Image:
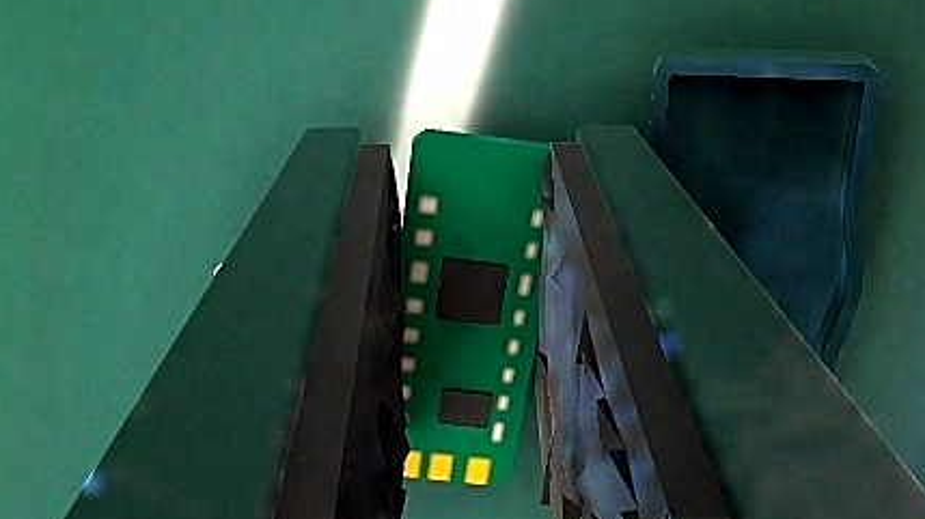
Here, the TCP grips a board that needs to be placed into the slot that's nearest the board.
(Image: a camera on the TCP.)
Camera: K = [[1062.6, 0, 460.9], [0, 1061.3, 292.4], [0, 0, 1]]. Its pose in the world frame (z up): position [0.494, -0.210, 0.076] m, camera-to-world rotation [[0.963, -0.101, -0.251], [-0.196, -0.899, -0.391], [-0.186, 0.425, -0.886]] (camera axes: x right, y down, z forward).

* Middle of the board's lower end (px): (464, 317)
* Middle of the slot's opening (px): (742, 281)
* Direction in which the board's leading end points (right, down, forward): [-0.02, -0.46, 0.89]
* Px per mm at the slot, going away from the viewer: 12.3
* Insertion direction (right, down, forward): [0.19, -0.43, 0.89]
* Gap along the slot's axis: 5 mm
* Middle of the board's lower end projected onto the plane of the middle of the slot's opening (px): (475, 290)
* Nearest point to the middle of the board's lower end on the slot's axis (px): (745, 309)
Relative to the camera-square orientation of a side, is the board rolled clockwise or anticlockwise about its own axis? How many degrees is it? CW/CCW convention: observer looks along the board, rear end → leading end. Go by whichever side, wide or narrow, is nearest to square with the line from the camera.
Clockwise, 10°
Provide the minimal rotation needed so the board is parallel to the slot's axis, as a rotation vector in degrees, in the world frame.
[-4, -11, 0]
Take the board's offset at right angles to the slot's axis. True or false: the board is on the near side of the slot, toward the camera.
False
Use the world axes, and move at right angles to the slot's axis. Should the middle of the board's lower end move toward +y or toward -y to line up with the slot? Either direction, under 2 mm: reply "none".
none
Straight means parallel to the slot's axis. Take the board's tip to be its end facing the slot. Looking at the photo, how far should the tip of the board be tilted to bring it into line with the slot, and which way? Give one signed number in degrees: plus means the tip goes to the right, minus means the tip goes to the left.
12°
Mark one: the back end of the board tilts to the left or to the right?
right
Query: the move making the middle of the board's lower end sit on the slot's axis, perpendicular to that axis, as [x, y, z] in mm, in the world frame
[20.3, -1.5, 0.0]
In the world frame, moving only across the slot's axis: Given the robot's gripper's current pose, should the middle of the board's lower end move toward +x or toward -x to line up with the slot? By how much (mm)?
+x, 20 mm
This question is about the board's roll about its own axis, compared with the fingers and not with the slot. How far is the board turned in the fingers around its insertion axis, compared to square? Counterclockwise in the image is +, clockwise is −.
-8°
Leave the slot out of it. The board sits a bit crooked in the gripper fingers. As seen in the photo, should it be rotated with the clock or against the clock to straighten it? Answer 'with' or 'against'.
against
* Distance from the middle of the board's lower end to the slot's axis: 20 mm
